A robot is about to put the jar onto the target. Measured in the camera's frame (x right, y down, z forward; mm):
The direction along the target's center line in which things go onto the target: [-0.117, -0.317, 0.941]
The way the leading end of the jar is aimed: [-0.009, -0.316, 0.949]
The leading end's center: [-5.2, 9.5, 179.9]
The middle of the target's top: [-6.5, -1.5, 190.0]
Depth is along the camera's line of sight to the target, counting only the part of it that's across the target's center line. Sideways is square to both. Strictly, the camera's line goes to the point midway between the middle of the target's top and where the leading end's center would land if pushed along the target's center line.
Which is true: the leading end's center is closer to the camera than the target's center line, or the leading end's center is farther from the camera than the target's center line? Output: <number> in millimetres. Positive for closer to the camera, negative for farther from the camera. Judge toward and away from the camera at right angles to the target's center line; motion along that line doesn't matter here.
-6.9
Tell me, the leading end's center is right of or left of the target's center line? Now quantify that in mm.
Left, 1.9 mm
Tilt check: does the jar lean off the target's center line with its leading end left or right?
Right
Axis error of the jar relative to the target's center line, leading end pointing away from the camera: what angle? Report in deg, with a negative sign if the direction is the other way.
2
